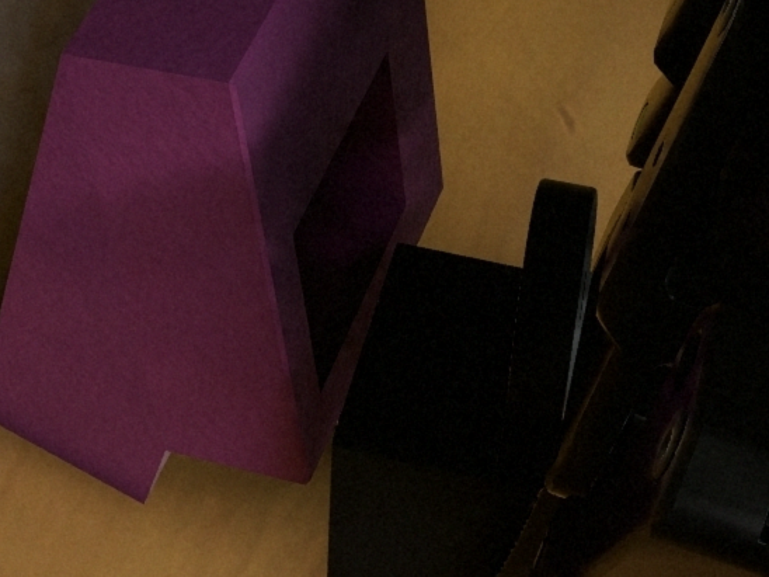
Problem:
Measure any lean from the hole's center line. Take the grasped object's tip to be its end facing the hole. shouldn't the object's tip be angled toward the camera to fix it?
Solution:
no

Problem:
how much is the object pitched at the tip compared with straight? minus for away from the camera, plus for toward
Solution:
+9°

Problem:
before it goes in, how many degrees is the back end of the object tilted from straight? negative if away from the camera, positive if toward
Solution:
-9°

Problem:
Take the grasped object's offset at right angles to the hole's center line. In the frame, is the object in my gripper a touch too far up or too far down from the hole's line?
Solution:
down

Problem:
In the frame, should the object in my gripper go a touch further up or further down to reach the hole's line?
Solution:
up

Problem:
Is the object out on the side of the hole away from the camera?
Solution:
No

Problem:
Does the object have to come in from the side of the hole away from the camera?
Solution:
No
